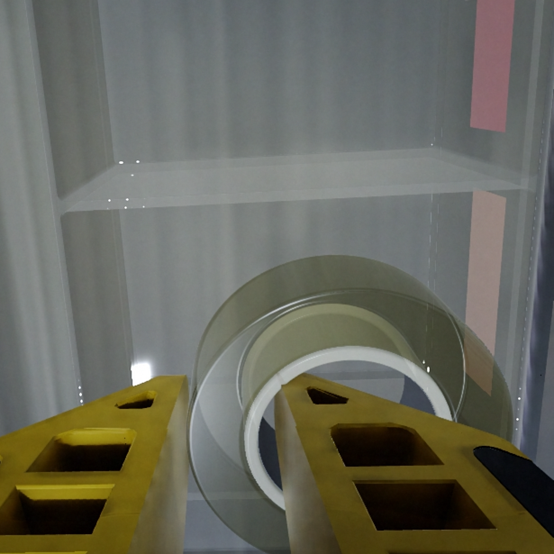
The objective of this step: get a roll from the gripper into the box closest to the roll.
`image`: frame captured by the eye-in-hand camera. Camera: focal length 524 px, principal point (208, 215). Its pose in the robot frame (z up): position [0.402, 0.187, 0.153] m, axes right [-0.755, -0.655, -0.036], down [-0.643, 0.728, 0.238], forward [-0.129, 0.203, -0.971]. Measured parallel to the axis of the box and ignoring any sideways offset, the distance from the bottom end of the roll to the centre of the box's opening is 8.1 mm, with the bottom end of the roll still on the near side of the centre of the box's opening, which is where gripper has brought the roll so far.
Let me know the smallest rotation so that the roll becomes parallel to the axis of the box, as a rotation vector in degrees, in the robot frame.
[0, 1, 0]
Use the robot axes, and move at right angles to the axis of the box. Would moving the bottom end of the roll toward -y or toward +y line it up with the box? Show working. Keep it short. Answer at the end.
Move to the right ≈ -4.6 mm, along [-0.52, -0.85, 0.00]
Move further from the camera ≈ -2.8 mm, along [-0.85, 0.52, 0.00]
y: -4.6 × -0.85 + -2.8 × 0.52 = 2.5 mm
Answer: +y
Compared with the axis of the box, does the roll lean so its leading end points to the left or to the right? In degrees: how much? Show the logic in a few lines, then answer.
Leading end at (327, 382)
10 mm back along its center line: (338, 413)
If it were straight, that would be at (338, 413)
The difference has a component of 0.2 px to the right
At about 5.66 px/mm, that's 0.2 / 5.66 = 0.0 mm
Its back end leans asin(0.0 / 10) = 0° that way
Answer: 0°
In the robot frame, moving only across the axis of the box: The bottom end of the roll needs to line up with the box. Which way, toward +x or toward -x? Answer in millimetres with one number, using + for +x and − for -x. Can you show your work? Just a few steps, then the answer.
Move to the right ≈ -4.6 mm, along [-0.52, -0.85, 0.00]
Move further from the camera ≈ -2.8 mm, along [-0.85, 0.52, 0.00]
x: -4.6 × -0.52 + -2.8 × -0.85 = 4.8 mm
Answer: 4.8
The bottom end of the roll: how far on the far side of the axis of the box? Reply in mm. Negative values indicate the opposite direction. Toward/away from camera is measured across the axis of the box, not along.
2.8
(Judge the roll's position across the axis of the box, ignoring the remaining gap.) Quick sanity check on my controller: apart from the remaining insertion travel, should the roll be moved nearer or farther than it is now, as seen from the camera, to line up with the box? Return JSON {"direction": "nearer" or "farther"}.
{"direction": "nearer"}
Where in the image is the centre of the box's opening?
(296, 356)
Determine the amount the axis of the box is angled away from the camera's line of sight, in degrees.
30
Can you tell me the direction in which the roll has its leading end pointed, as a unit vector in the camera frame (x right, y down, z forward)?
[0.03, -0.25, 0.97]
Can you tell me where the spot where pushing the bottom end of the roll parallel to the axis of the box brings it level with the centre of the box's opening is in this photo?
(320, 361)
